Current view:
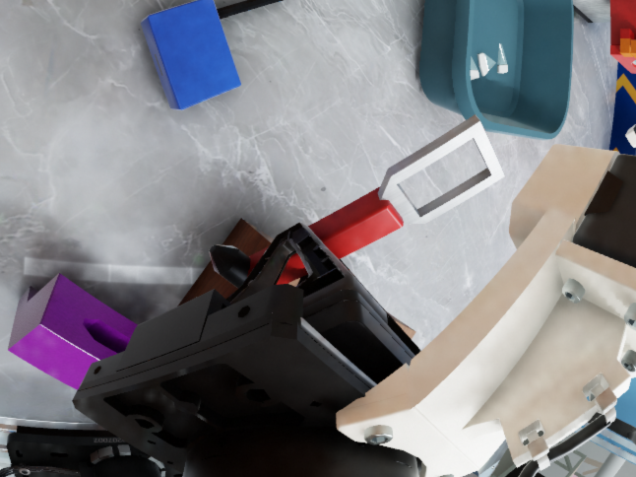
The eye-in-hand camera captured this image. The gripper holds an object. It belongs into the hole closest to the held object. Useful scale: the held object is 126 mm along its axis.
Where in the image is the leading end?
x=238, y=283

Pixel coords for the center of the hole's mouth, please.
x=119, y=343

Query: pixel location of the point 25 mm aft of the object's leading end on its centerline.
x=281, y=263

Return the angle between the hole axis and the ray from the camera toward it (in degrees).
44

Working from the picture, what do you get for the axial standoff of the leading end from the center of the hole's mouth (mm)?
88.3

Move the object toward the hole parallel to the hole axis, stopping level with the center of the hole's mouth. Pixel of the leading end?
x=125, y=353

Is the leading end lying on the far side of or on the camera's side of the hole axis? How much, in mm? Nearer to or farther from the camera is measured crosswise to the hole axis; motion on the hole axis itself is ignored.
0.4 mm to the camera's side

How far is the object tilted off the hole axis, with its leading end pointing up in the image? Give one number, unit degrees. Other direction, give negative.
8

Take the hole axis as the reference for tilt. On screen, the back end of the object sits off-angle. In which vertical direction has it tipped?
Down

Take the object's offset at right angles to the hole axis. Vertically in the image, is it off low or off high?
Low

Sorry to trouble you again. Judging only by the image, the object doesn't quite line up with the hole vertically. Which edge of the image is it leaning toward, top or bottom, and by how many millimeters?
Bottom, 6.6 mm

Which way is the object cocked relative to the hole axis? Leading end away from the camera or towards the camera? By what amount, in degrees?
7° away
